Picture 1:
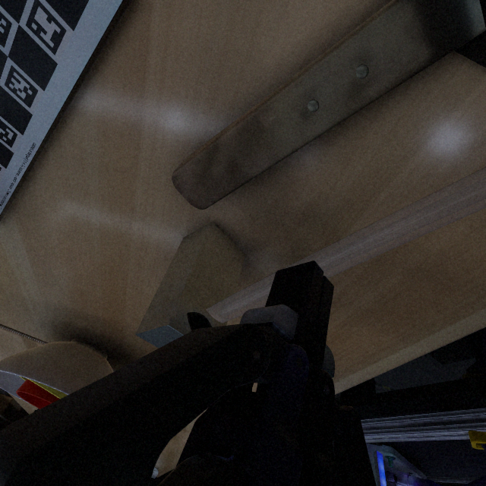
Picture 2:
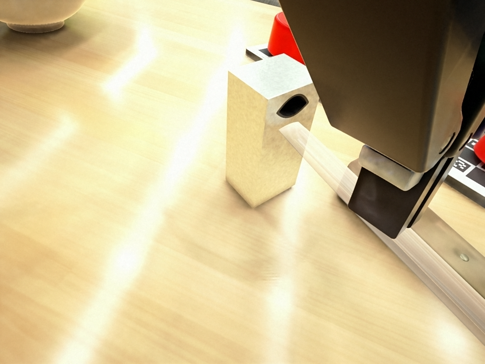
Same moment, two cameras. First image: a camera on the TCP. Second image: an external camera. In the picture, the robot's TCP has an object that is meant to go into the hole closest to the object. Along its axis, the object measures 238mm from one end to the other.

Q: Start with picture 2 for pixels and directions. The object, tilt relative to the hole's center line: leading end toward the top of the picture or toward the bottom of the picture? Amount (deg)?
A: Up, 7°

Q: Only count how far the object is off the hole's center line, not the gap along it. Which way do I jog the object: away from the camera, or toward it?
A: toward

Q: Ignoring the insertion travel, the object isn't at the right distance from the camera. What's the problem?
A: It's too far from the camera.

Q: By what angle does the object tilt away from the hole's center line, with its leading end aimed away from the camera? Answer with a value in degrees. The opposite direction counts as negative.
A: -7

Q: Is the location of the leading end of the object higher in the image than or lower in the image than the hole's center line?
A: Lower

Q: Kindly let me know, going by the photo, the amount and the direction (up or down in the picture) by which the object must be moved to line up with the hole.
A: Up, 8.5 mm
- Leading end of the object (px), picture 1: (214, 316)
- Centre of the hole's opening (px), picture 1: (200, 326)
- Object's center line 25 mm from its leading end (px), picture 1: (249, 299)
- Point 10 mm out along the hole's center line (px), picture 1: (213, 322)
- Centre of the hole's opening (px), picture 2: (293, 106)
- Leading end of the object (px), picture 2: (288, 125)
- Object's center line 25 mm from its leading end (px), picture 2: (324, 161)
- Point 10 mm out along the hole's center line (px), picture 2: (308, 116)
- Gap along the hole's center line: 3.2 mm
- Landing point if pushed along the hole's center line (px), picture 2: (284, 122)
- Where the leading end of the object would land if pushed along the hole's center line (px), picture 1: (210, 317)

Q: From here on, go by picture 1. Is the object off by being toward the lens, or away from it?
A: Away from the lens, 8.1 mm.

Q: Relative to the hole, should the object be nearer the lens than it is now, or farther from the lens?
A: Nearer
